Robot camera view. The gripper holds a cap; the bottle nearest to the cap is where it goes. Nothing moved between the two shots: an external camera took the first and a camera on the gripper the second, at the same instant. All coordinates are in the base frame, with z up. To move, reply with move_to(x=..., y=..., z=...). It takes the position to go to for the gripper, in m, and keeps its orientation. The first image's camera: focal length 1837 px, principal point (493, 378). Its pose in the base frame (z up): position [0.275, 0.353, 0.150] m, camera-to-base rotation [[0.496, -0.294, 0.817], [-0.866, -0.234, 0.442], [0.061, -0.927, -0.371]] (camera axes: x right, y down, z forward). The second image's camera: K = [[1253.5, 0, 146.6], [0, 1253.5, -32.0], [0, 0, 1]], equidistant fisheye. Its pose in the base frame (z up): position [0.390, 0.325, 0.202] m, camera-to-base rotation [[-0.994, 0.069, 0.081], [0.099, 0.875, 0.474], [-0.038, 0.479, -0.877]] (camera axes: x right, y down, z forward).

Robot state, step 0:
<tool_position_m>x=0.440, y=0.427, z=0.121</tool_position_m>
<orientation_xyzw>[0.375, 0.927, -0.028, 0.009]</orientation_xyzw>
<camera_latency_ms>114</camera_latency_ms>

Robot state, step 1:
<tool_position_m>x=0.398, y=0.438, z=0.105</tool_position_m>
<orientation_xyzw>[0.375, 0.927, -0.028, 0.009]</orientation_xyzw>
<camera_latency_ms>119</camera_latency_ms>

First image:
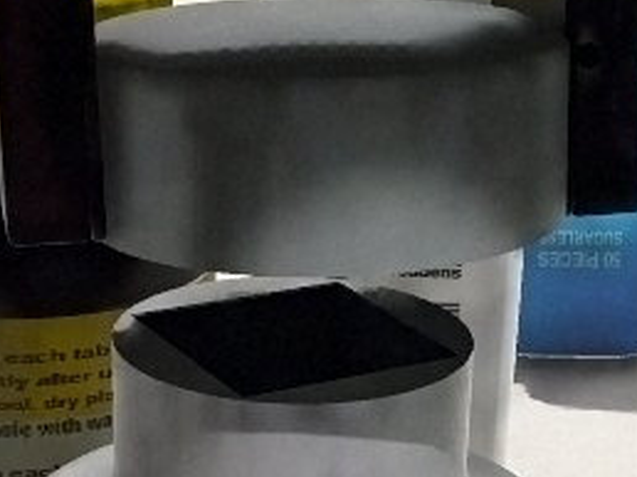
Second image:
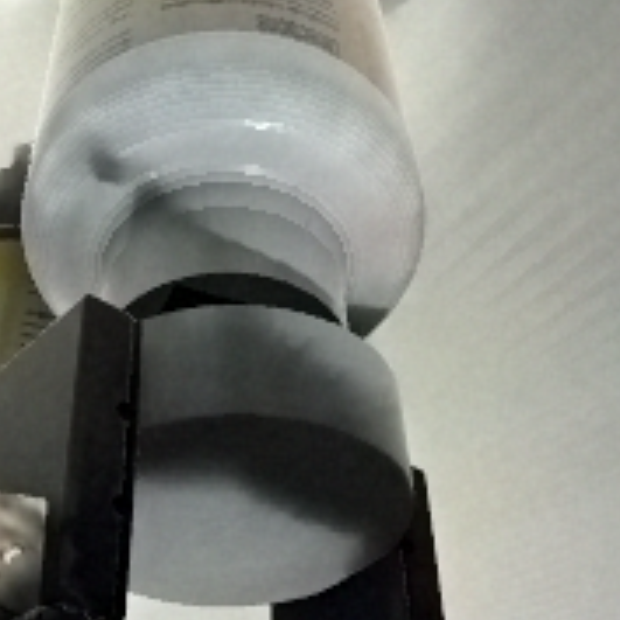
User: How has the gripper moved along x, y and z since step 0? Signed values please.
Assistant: x=-0.042, y=0.011, z=-0.016
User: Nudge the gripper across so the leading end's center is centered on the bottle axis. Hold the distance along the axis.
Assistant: move_to(x=0.399, y=0.441, z=0.105)
